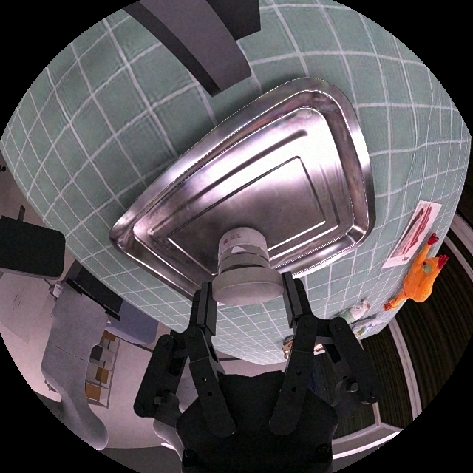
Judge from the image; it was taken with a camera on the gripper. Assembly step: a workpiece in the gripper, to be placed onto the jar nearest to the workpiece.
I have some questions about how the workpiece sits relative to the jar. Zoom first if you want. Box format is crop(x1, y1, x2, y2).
crop(190, 210, 300, 320)
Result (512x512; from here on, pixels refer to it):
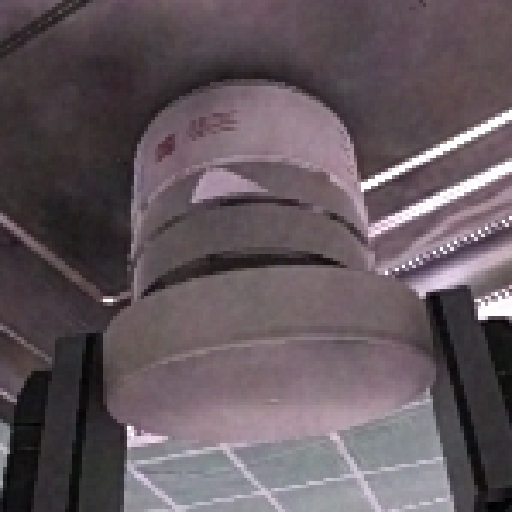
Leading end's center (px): [266, 336]
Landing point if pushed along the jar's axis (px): [262, 284]

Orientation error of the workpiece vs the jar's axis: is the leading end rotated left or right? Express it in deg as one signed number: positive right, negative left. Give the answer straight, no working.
-1
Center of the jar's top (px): [255, 327]

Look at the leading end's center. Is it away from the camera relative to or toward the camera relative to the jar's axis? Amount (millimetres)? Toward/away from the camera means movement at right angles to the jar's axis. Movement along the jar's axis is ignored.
Toward, 12.9 mm
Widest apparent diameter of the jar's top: 246 px
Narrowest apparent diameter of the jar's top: 140 px
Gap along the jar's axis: 11.0 mm
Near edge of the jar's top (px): [249, 247]

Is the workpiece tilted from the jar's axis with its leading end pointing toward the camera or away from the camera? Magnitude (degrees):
Toward, 13°
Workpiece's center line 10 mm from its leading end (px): [271, 393]
